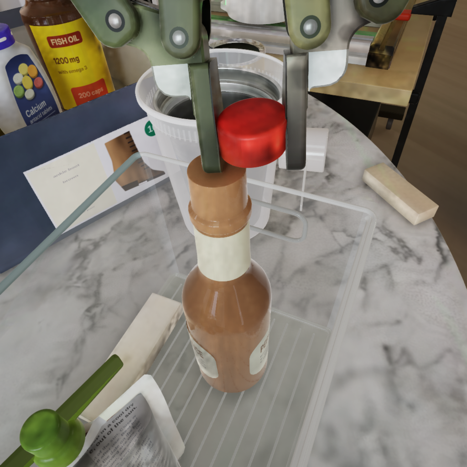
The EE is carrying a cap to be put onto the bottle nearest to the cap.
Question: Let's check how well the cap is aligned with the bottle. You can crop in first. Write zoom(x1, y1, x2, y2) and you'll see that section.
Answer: zoom(160, 30, 380, 250)
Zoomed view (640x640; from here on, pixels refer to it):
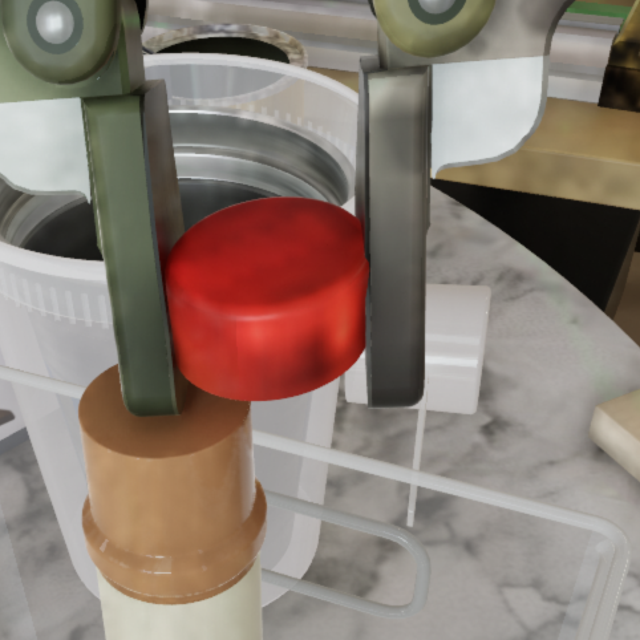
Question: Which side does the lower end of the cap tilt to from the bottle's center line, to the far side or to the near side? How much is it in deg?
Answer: 0°
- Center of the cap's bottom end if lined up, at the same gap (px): (157, 347)
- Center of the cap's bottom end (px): (271, 337)
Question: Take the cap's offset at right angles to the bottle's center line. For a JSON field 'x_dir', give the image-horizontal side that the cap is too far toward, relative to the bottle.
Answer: right
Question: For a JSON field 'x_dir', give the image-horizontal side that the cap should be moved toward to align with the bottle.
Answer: left
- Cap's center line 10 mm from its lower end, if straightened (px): (269, 264)
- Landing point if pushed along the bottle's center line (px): (271, 392)
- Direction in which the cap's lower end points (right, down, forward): [0.12, 0.66, 0.74]
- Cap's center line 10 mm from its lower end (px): (263, 265)
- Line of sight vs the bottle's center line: 53°
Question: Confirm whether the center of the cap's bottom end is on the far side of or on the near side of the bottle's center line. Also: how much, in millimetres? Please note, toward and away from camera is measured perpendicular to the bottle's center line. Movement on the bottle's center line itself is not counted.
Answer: 1 mm to the far side
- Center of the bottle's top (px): (163, 401)
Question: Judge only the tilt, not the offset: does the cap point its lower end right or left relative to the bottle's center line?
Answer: Right
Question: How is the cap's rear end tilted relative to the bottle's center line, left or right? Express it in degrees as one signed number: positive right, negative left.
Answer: -4
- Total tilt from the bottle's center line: 4°
